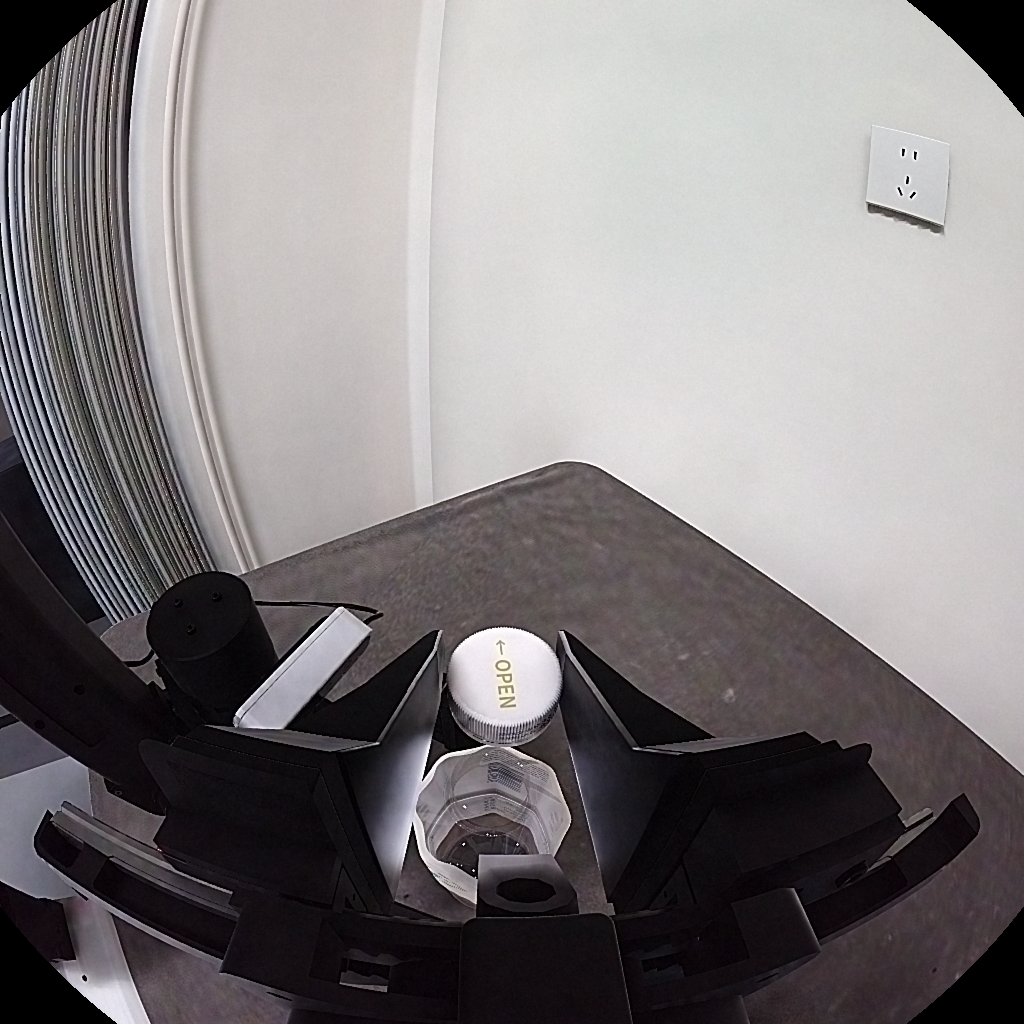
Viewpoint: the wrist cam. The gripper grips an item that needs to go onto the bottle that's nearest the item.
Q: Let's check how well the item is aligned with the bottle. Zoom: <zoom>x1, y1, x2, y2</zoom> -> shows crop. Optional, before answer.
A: <zoom>400, 610, 640, 850</zoom>
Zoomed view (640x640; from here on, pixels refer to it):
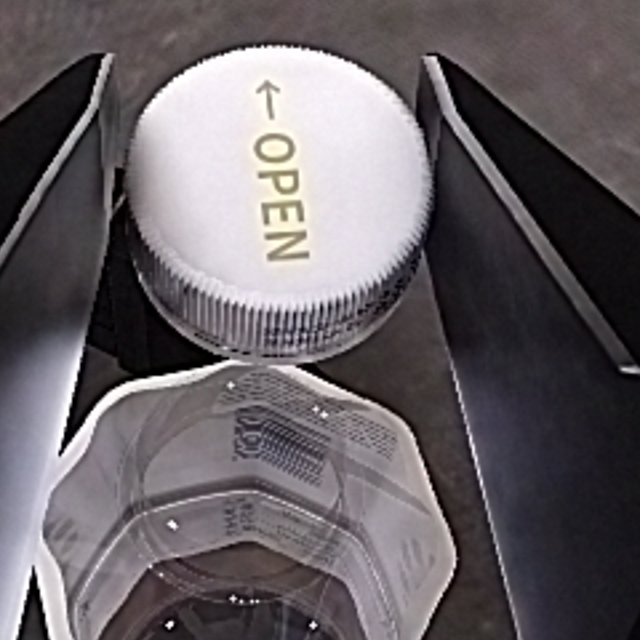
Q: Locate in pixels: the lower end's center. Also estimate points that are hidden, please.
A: (274, 236)
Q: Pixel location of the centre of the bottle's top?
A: (242, 454)
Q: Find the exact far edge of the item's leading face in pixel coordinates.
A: (277, 118)
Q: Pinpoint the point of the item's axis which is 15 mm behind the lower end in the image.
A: (280, 167)
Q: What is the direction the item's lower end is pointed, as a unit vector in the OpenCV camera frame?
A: [-0.06, 0.77, 0.64]
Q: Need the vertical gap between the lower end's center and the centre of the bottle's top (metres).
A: 0.0267 m
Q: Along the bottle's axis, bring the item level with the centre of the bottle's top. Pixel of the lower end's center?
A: (268, 343)
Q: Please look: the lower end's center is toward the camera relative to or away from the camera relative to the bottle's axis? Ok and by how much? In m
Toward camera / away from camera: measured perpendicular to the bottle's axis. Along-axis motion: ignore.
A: away, 0.0152 m
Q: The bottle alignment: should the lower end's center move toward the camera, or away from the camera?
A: toward
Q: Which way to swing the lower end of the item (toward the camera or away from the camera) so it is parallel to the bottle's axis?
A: toward
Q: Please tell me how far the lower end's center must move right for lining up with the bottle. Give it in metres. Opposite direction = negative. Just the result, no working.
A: -0.0026
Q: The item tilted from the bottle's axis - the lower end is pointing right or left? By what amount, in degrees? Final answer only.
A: left, 1.0°
